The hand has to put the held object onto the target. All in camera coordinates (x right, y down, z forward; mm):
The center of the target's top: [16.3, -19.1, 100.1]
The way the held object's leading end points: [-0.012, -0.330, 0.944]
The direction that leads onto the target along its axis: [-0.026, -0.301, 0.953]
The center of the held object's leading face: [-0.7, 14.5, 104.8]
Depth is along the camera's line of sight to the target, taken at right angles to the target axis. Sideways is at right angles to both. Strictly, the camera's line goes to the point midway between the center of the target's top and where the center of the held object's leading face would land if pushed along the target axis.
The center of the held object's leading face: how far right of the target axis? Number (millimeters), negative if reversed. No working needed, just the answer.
-27.4
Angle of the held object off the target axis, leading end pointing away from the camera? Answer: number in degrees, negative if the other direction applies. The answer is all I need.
-1
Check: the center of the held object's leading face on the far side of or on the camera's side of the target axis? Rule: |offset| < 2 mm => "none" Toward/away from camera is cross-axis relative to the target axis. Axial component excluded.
Far side
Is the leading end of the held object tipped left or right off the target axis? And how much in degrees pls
1° right
